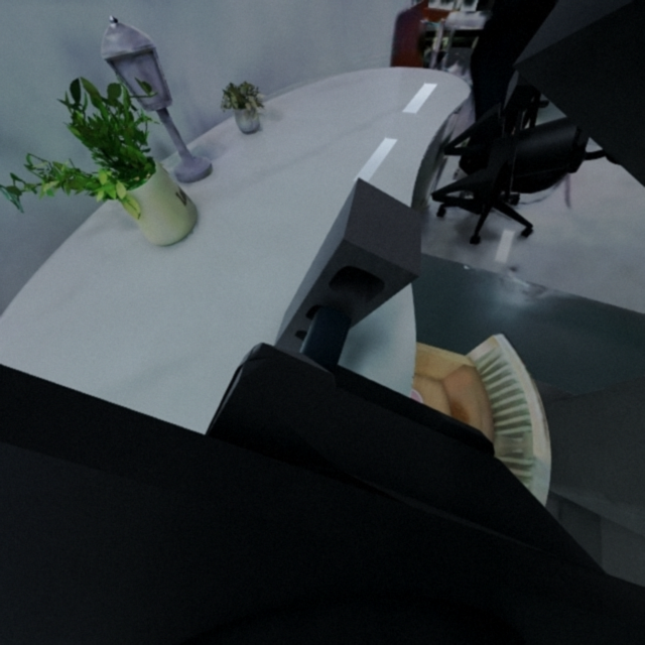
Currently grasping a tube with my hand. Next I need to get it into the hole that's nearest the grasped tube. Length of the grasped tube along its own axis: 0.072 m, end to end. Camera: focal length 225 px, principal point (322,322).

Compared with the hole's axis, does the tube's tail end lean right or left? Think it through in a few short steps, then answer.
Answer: Leading end at (333,316)
30 mm back along its center line: (317,360)
If it were straight, that would be at (323,361)
The difference has a component of 6.4 px left
At about 1.78 px/mm, that's 6.4 / 1.78 = 3.6 mm
Its tail end leans asin(3.6 / 30) = 7° that way, so its leading end points right
=> left

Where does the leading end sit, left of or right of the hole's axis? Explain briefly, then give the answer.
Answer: Leading end at (333,316), hole at (326,316)
Gap along the axis ≈ 3.2 mm
Pushed straight in, it lands at (334,312)
Its miss has a component of 7.1 px right
Scale that way ≈ 1.55 px/mm
Offset = 7.1 / 1.55 = 4.6 mm
=> right

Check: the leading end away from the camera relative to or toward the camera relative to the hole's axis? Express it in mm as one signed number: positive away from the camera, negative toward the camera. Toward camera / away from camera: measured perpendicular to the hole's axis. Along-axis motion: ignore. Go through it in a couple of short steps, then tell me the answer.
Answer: Leading end at (333,316), hole at (326,316)
Gap along the axis ≈ 3.2 mm
Pushed straight in, it lands at (334,312)
Its miss has a component of 6.5 px toward the camera
Scale that way ≈ 0.79 px/mm
Offset = 6.5 / 0.79 = 8.2 mm
=> -8.2

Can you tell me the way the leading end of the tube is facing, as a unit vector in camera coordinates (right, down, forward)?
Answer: [0.33, -0.84, 0.42]
